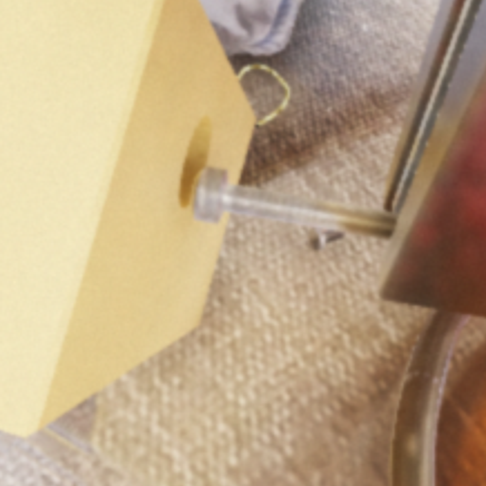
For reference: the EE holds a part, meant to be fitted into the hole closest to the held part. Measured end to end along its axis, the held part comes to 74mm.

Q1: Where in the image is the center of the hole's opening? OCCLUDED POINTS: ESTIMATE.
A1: (196, 162)
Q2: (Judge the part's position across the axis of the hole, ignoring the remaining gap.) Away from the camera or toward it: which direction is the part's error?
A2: Toward the camera.
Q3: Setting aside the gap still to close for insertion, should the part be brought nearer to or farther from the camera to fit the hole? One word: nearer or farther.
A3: farther
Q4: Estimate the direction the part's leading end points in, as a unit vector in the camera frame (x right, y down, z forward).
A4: [-0.98, -0.17, 0.06]
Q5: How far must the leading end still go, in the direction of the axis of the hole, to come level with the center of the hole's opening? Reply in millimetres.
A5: 1.5 mm
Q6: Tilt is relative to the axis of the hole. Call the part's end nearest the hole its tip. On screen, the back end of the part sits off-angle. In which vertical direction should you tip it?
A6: Down
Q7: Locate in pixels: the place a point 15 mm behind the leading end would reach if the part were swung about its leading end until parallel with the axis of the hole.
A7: (306, 222)
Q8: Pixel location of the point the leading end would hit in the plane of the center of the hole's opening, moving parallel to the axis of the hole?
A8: (183, 189)
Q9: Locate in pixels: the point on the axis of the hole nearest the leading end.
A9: (206, 164)
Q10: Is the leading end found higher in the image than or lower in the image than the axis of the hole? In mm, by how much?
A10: 3.9 mm lower
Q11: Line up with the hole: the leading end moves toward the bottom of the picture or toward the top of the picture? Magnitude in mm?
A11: 3.9 mm up
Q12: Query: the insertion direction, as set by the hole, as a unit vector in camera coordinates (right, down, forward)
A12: [-0.96, -0.25, 0.12]
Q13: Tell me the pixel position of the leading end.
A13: (194, 191)
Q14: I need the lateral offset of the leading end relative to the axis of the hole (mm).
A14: 4.8
